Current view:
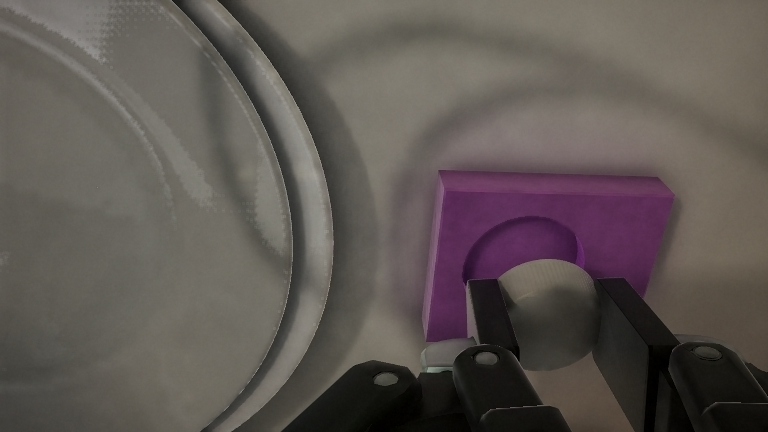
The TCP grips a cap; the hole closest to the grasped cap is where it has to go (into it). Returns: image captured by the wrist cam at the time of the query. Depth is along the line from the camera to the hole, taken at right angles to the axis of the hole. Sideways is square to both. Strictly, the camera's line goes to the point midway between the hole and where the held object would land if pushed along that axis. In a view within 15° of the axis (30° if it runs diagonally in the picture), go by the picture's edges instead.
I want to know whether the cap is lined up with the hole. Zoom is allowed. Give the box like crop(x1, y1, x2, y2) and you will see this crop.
crop(410, 150, 670, 410)
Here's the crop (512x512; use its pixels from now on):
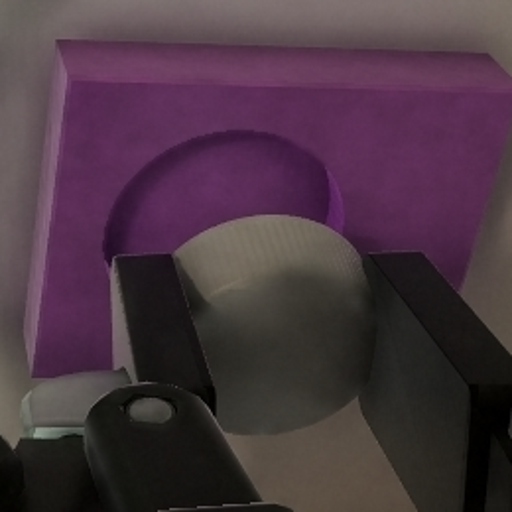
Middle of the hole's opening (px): (223, 236)
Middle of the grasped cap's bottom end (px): (254, 305)
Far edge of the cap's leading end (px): (288, 380)
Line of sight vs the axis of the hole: 37°
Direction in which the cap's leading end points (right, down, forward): [-0.04, -0.53, 0.84]
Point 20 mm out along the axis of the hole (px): (261, 323)
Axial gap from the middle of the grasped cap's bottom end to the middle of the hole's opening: 18.6 mm
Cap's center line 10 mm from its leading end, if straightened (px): (276, 354)
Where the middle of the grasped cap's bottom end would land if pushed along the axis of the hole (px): (219, 225)

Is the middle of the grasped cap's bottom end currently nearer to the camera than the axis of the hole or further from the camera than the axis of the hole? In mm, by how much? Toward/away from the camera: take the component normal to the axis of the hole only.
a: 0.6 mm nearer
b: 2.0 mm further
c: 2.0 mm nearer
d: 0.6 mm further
c

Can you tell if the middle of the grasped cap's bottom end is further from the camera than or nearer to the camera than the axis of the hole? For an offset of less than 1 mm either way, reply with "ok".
Nearer

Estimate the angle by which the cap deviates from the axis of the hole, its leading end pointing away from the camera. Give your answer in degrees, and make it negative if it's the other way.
-3

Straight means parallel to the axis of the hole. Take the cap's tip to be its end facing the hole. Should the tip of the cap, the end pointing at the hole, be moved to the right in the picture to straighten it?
No

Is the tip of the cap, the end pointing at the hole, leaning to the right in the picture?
Yes
